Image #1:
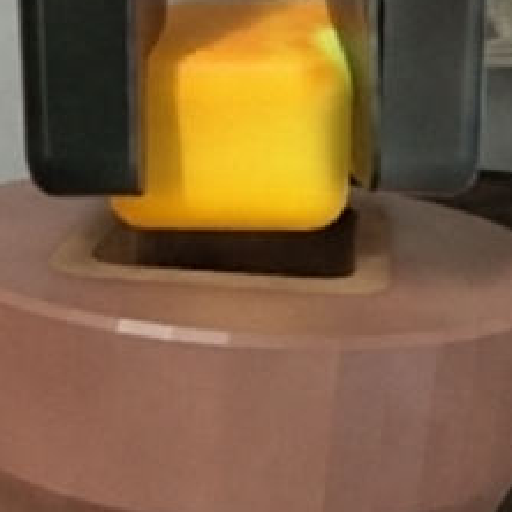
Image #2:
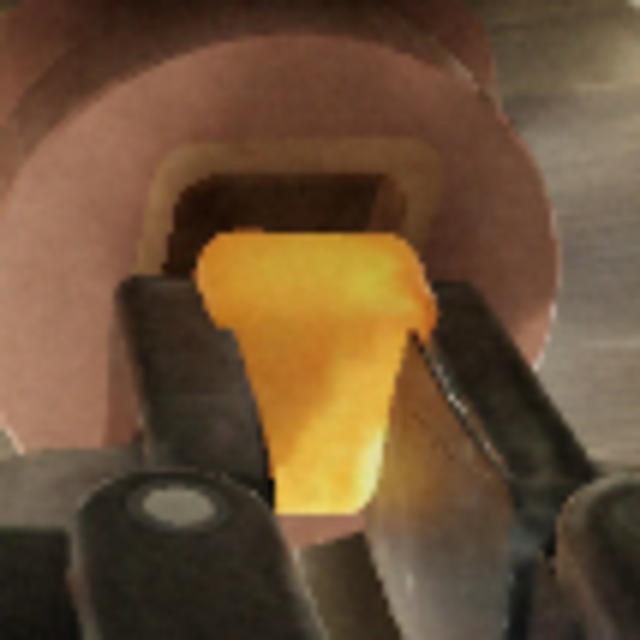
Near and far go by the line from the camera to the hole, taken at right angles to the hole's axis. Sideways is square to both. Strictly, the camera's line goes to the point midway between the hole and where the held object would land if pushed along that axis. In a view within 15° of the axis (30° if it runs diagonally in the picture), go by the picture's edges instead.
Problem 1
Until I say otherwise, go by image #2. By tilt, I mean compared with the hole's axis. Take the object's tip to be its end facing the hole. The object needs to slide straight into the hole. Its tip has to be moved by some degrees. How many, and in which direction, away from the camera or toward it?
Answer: 8 degrees, away from the camera.
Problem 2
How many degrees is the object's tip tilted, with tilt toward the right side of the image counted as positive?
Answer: 9°
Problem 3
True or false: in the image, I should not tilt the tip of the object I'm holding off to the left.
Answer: False
